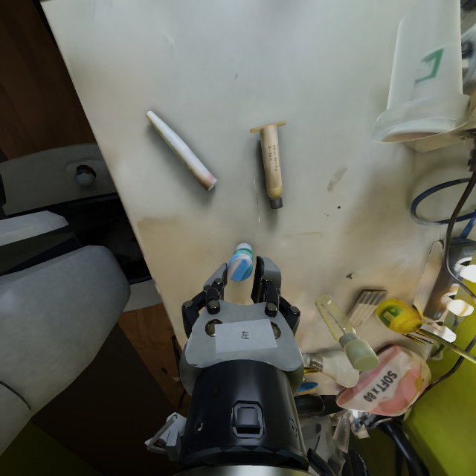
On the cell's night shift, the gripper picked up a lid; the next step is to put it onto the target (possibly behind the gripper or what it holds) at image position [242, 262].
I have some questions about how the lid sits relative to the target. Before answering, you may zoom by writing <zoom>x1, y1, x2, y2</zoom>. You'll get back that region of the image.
<zoom>190, 220, 290, 320</zoom>
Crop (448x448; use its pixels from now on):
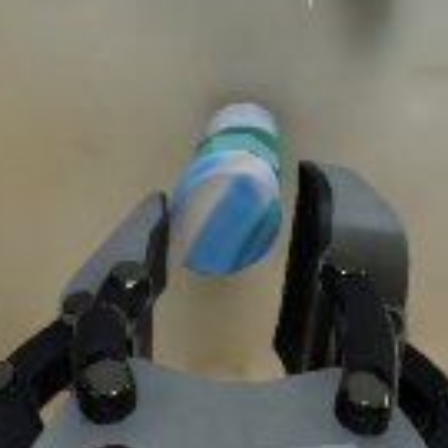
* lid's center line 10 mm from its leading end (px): [225, 217]
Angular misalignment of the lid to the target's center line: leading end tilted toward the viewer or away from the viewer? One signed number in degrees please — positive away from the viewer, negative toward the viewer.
3
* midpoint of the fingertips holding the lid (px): [224, 211]
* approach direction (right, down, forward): [0.00, -0.38, 0.92]
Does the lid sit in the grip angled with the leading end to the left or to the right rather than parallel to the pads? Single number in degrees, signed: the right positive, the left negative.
-1
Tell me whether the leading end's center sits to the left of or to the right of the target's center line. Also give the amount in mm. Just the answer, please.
left, 3.3 mm
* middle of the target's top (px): [235, 191]
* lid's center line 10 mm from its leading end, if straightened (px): [225, 219]
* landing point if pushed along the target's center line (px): [224, 190]
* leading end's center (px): [224, 199]
